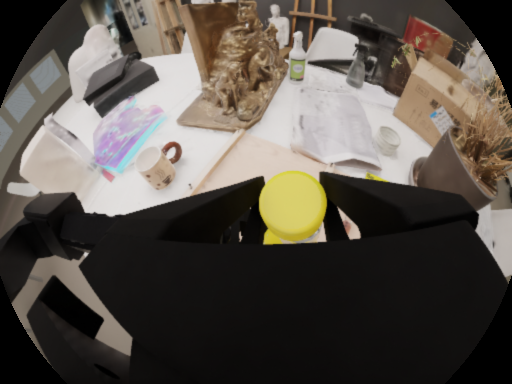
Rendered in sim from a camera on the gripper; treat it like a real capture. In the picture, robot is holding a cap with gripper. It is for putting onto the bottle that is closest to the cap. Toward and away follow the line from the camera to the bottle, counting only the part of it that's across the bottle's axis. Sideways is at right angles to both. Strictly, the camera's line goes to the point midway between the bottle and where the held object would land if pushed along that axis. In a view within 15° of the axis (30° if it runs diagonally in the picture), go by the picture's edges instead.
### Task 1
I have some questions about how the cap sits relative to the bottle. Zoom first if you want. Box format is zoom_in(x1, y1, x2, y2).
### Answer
zoom_in(230, 160, 340, 270)
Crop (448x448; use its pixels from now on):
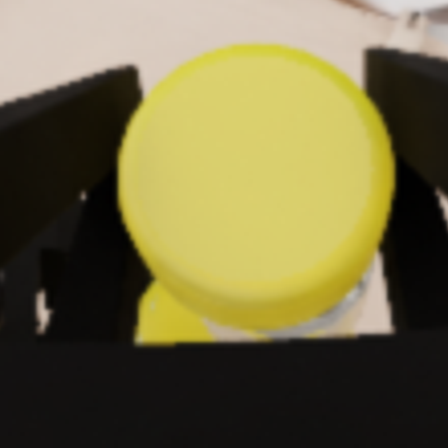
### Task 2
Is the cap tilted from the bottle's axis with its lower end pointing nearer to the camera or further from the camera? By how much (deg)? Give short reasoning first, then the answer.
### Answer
Lower end at [259, 208]
10 mm back along its center line: [256, 185]
If it were straight, that would be at [269, 174]
The difference has a component of 13.7 px nearer to the camera
At about 8.01 px/mm, that's 13.7 / 8.01 = 1.7 mm
Its top leans asin(1.7 / 10) = 10° that way, so its lower end points further from the camera
Answer: Further, 10°
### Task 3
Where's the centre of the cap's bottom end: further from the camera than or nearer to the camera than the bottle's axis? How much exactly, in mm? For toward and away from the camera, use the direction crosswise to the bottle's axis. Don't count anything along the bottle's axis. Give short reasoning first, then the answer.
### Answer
Lower end at [259, 208], bottle at [297, 244]
Gap along the axis ≈ 27.3 mm
Pushed straight on, it lands at [240, 272]
Its miss has a component of 46.6 px nearer to the camera
Scale that way ≈ 5.88 px/mm
Offset = 46.6 / 5.88 = 7.9 mm
Answer: Nearer, 7.9 mm
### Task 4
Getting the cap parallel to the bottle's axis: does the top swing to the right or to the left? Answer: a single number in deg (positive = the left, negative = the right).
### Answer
-5
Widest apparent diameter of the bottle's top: 155 px
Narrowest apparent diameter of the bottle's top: 145 px
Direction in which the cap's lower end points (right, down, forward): [0.23, 0.35, 0.91]
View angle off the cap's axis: 15°
